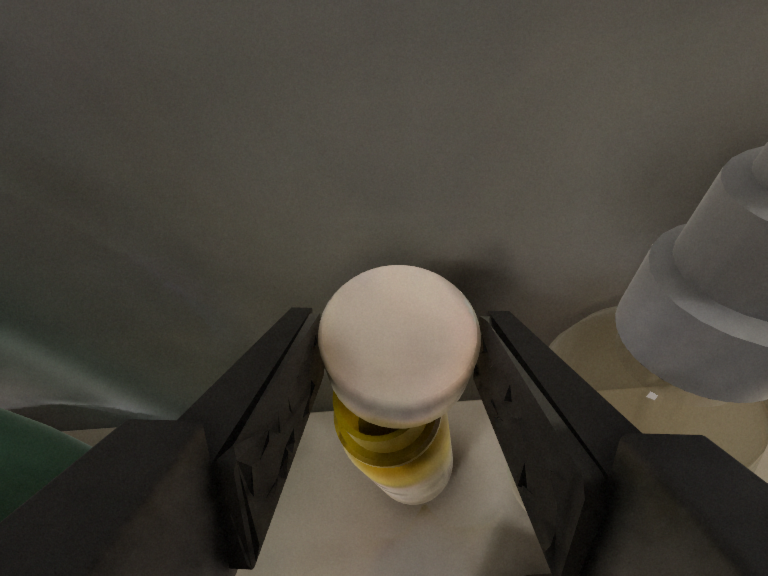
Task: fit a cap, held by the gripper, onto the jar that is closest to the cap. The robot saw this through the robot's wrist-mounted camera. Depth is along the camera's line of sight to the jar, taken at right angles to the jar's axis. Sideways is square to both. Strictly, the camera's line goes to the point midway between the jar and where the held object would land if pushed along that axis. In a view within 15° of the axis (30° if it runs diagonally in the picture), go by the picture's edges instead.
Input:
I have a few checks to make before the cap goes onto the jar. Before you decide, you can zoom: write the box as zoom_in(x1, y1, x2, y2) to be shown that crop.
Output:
zoom_in(240, 230, 520, 510)
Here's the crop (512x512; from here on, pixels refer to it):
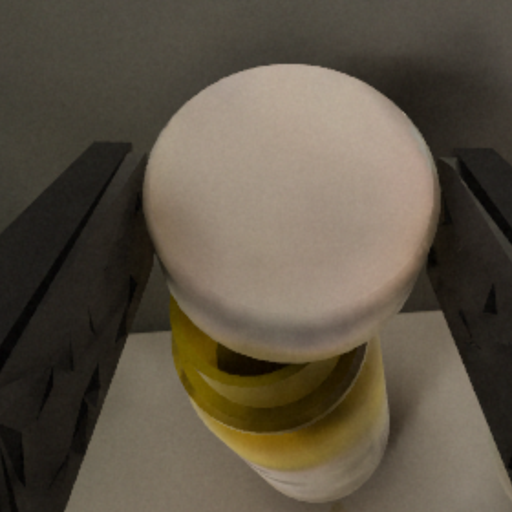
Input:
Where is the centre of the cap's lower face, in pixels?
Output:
(288, 228)
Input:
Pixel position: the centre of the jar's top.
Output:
(253, 293)
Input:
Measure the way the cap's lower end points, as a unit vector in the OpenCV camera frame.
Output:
[0.02, 0.59, 0.81]
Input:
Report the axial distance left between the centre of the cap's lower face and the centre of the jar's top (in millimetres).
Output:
18.7 mm
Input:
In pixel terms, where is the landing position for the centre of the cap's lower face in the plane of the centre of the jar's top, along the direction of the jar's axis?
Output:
(309, 291)
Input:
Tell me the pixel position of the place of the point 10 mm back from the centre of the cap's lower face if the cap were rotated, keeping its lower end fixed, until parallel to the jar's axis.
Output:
(274, 184)
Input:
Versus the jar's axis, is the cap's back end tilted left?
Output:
no
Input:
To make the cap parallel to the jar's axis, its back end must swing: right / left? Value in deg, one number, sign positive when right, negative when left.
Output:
-8
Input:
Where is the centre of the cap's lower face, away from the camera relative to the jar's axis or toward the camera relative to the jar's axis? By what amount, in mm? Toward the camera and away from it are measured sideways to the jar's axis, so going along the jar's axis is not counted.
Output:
toward, 3.2 mm
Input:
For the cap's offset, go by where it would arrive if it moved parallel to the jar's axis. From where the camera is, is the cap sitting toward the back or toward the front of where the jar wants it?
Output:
front
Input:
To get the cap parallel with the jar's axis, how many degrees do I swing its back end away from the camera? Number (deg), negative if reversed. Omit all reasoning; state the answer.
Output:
8
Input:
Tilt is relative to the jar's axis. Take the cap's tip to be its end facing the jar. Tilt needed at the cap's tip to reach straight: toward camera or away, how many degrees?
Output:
Toward, 8°
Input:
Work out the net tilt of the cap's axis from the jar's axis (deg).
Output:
11 degrees
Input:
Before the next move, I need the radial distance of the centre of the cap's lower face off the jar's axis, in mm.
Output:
8.2 mm
